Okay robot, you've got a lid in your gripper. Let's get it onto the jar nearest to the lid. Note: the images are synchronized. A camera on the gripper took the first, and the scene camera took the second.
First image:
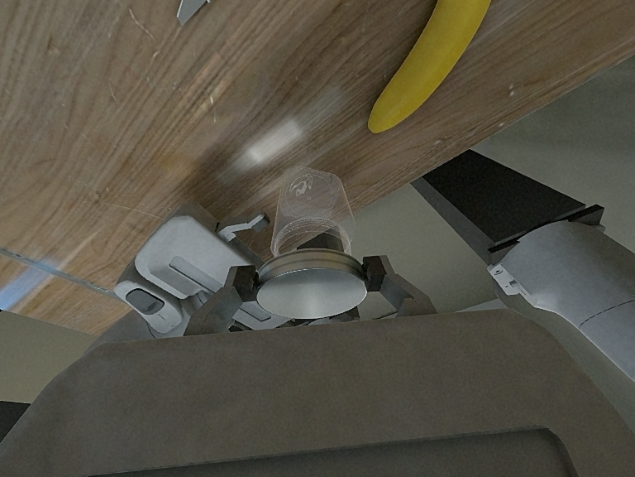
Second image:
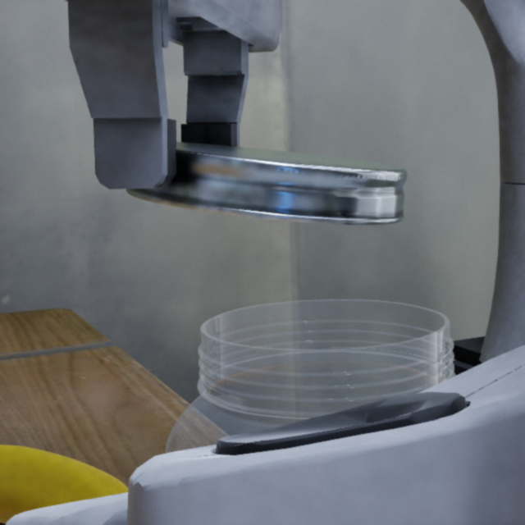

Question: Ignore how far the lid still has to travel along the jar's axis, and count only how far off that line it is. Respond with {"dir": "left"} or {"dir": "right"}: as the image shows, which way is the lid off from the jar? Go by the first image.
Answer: {"dir": "left"}
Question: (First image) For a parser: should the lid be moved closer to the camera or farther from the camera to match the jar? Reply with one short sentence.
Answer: It should be moved farther from the camera.
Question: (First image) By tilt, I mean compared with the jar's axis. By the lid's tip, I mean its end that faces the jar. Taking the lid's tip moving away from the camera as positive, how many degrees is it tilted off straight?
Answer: -8.0°
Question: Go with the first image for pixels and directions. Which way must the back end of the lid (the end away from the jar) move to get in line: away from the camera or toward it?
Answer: Toward it
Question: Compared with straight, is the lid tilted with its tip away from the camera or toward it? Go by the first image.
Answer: It's tilted with its tip toward the camera.
